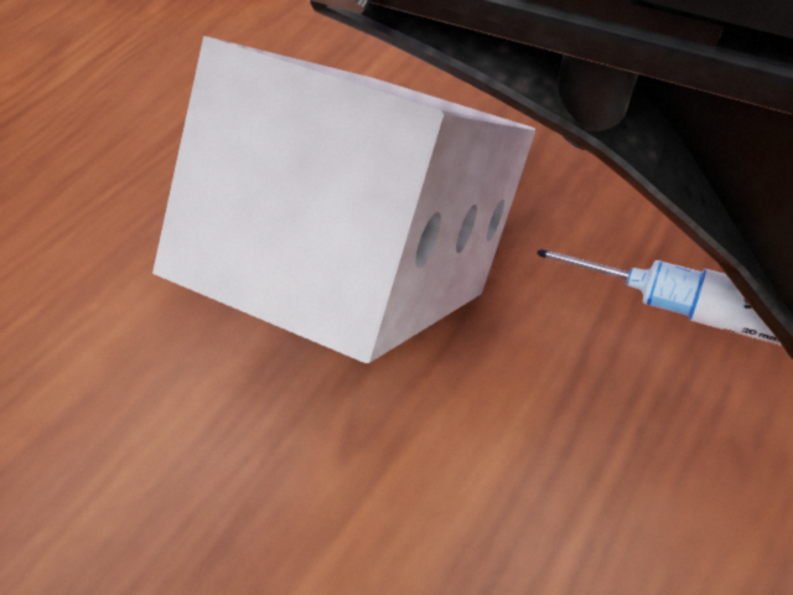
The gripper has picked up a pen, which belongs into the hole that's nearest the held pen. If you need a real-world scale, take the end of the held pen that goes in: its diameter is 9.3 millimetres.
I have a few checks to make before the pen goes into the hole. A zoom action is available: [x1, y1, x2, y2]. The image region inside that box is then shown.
[400, 150, 690, 440]
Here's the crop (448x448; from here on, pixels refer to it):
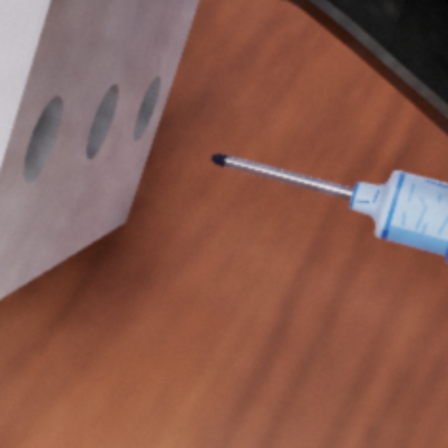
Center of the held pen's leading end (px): (212, 157)
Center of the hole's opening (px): (102, 122)
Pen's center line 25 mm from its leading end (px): (396, 206)
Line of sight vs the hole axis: 77°
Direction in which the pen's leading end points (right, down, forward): [-0.91, -0.27, 0.30]

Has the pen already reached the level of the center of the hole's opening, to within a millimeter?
No
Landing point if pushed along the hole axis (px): (104, 119)
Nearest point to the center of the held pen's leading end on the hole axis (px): (210, 160)

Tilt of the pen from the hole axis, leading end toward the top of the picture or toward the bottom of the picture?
Down

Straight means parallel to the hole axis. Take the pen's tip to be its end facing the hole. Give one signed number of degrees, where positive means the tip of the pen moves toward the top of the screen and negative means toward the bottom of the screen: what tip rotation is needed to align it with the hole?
5
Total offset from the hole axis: 0.6 mm
